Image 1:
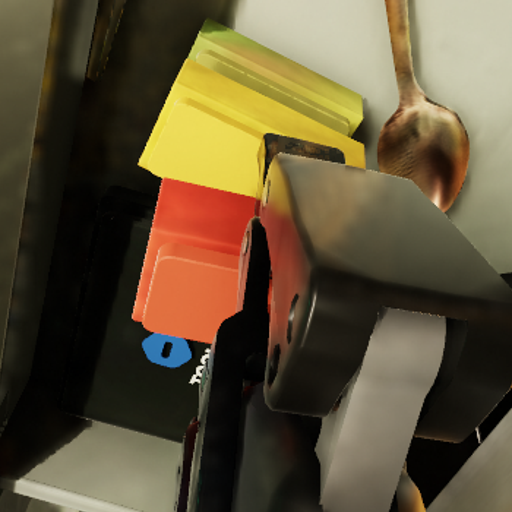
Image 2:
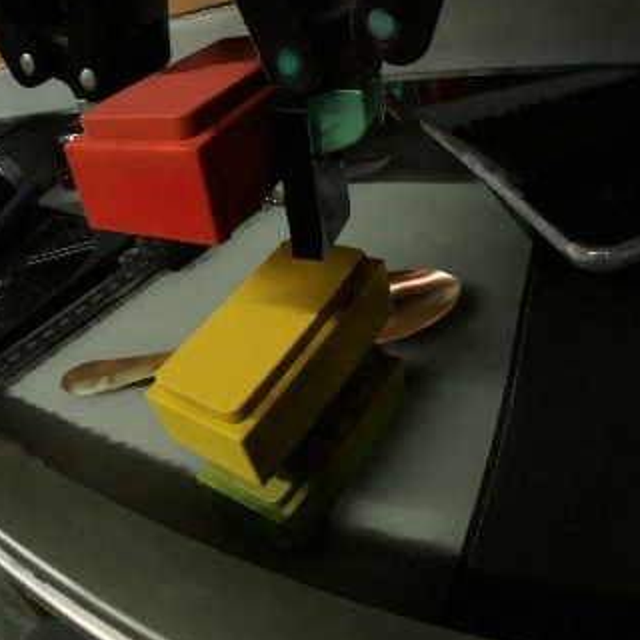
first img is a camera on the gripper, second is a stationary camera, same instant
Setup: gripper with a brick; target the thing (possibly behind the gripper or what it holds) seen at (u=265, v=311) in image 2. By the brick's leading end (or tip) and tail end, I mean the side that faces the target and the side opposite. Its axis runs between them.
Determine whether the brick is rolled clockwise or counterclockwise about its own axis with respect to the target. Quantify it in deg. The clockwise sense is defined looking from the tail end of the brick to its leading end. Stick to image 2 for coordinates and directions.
Counterclockwise, 11 deg

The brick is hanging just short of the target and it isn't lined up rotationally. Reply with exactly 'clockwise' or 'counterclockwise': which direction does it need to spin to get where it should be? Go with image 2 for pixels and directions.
clockwise

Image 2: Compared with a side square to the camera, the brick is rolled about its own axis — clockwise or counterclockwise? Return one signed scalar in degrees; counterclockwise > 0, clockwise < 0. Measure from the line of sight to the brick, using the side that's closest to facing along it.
-34

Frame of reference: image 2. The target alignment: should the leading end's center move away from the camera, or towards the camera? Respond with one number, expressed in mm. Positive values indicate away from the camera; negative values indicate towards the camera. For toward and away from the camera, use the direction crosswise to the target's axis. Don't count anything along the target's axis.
-9.9

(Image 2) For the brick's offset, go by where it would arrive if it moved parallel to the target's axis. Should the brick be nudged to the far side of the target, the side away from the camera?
No

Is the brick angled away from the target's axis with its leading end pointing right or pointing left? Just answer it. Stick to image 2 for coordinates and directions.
Left
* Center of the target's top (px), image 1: (247, 178)
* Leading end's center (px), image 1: (273, 249)
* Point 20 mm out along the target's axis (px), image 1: (239, 215)
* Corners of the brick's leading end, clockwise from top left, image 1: (163, 175), (413, 231), (367, 312), (142, 266)
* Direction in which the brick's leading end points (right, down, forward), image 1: [0.05, -0.66, 0.75]
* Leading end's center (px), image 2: (229, 166)
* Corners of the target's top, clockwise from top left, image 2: (287, 234), (370, 249), (232, 417), (147, 376)
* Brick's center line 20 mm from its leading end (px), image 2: (212, 83)
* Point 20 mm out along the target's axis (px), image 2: (241, 247)
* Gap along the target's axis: 35.2 mm
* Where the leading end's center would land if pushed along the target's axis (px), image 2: (271, 284)
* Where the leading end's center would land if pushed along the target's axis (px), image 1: (283, 178)
